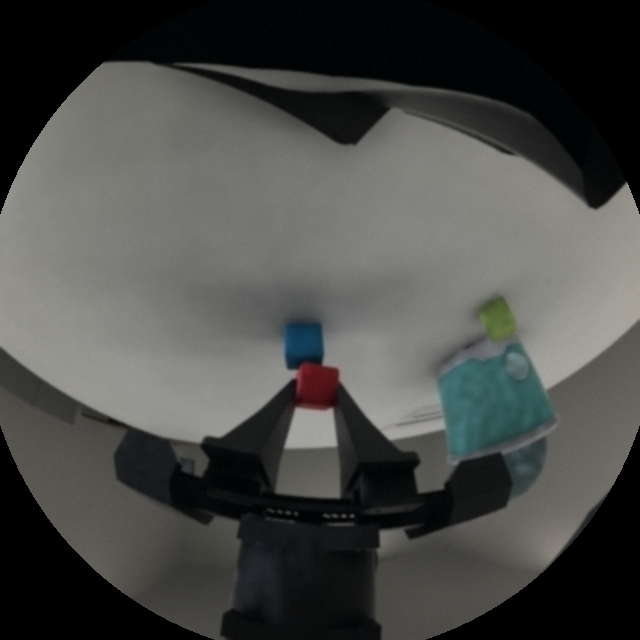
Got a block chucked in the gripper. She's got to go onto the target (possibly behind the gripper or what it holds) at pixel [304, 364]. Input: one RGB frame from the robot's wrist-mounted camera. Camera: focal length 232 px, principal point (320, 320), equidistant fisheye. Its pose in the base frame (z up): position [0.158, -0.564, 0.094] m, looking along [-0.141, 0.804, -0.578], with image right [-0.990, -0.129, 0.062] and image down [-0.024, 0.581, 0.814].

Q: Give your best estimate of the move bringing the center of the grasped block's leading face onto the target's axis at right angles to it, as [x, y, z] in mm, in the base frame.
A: [8.3, 0.7, 0.0]
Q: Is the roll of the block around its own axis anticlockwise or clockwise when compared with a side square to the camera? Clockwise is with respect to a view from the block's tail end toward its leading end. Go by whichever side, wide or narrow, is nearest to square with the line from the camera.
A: clockwise
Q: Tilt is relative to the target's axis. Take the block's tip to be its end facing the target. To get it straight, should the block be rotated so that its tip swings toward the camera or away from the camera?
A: Away from the camera
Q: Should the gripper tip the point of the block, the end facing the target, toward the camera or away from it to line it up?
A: Away from it
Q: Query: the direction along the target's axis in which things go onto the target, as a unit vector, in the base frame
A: [0.00, 0.00, -1.00]
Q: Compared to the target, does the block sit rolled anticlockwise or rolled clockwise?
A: clockwise
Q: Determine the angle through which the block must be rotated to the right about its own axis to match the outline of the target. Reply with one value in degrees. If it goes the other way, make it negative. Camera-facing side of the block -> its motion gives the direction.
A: -13
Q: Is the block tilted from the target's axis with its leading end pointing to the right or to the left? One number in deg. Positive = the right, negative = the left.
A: 7
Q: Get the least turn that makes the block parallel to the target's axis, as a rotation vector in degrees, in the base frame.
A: [6, -7, 0]
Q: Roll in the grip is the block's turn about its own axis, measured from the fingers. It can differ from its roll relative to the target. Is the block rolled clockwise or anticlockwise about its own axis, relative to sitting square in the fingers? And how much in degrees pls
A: clockwise, 15 deg
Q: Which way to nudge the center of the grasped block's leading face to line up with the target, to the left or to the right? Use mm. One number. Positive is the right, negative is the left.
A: -8
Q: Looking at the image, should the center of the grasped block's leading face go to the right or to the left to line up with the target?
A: left
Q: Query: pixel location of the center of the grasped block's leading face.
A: (316, 369)
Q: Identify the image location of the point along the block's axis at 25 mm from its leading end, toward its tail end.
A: (314, 405)
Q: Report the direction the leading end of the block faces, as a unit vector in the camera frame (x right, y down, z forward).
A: [0.07, -0.86, 0.50]
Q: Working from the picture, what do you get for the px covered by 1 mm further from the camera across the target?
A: 0.6
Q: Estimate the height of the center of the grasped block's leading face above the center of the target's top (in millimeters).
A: 5 mm
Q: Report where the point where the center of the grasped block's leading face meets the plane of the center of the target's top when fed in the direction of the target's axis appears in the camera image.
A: (316, 363)
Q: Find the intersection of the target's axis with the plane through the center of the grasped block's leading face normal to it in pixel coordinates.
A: (304, 370)
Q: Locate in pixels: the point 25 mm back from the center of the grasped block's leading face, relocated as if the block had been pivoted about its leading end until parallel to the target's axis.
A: (319, 405)
